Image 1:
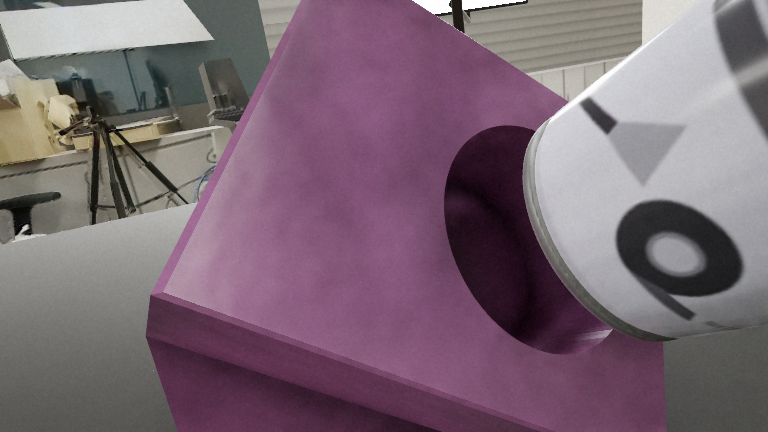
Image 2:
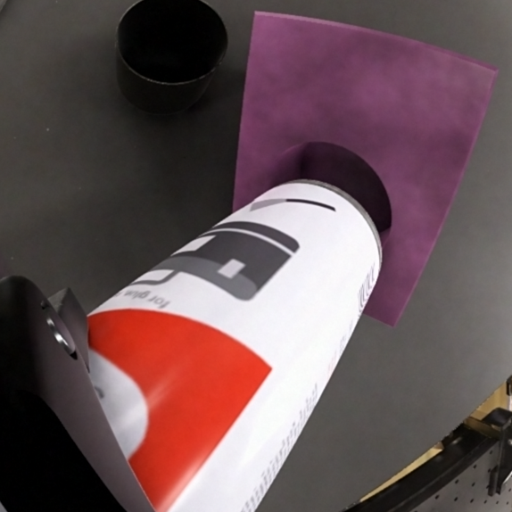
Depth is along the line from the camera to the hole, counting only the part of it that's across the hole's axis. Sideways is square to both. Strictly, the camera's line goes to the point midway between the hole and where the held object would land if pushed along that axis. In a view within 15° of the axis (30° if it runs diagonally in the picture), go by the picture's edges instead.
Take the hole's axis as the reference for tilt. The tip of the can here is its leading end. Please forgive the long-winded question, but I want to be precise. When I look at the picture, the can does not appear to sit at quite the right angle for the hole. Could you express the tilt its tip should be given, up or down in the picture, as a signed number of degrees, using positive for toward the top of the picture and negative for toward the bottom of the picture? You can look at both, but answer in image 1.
+3.7°
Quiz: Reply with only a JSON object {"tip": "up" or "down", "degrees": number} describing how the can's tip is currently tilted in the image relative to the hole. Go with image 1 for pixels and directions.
{"tip": "down", "degrees": 3.7}
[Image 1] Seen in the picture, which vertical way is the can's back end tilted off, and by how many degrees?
Up, 3.7°
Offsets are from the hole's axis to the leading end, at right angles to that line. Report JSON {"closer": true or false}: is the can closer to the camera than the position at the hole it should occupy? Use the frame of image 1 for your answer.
{"closer": false}
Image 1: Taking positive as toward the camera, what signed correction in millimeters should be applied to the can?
+9.2 mm
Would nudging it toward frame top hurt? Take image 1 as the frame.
No
